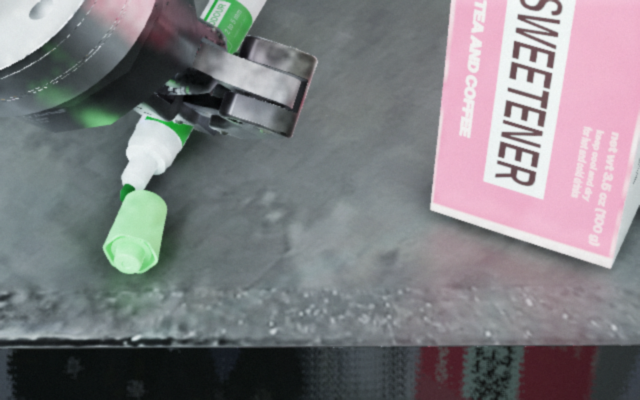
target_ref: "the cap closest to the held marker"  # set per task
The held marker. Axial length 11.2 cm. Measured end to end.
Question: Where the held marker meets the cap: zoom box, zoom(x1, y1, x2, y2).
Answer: zoom(60, 100, 230, 270)
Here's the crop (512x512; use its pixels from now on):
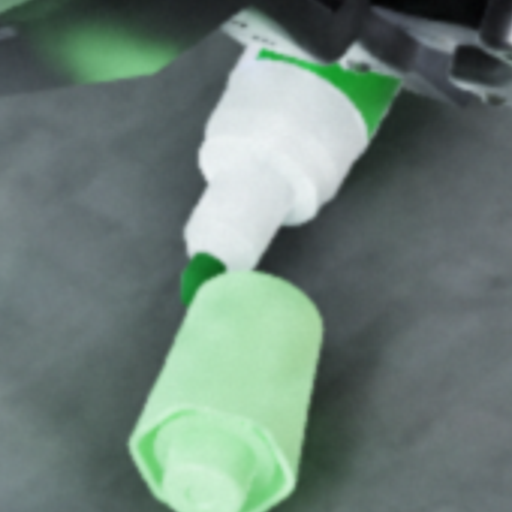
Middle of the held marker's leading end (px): (187, 303)
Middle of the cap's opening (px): (257, 318)
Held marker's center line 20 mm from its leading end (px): (261, 175)
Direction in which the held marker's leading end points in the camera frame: [-0.38, 0.74, -0.56]
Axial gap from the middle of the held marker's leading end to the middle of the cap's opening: 4.2 mm
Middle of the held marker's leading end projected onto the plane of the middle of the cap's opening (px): (179, 329)
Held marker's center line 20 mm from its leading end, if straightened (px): (226, 183)
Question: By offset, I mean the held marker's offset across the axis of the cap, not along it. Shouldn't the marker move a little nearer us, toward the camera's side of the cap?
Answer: Yes
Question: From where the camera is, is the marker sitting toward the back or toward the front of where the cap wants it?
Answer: back
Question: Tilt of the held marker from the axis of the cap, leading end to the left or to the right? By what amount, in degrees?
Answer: 10° left
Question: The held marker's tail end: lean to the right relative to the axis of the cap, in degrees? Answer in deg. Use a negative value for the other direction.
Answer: 10
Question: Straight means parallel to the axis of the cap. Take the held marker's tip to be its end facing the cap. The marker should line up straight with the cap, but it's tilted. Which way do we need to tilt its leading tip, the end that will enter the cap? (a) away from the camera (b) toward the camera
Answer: b
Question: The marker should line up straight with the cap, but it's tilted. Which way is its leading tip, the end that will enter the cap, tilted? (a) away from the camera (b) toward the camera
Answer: a
